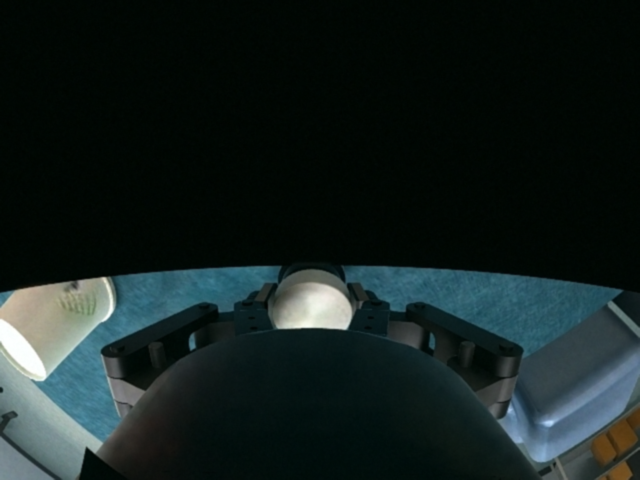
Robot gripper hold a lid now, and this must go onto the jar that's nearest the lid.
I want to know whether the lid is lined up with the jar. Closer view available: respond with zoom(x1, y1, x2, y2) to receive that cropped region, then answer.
zoom(260, 240, 370, 350)
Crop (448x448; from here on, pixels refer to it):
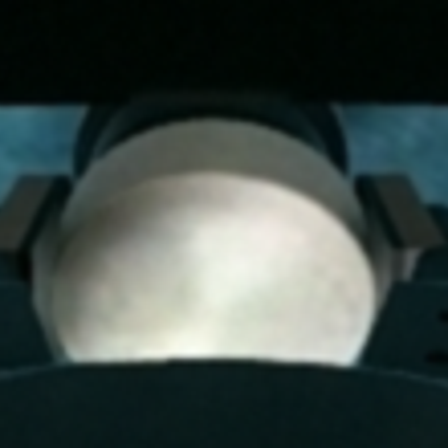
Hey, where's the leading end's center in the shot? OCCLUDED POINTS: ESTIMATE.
(213, 248)
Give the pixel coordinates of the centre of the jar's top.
(209, 222)
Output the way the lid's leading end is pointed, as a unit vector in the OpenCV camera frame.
[-0.02, -0.44, 0.90]
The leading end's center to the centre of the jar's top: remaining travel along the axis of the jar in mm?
8.8 mm
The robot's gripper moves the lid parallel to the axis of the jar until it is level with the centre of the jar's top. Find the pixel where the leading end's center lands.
(213, 210)
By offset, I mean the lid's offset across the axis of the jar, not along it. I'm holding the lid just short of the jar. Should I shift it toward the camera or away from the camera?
I should shift it away from the camera.
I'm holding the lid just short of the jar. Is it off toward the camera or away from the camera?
It's off toward the camera.
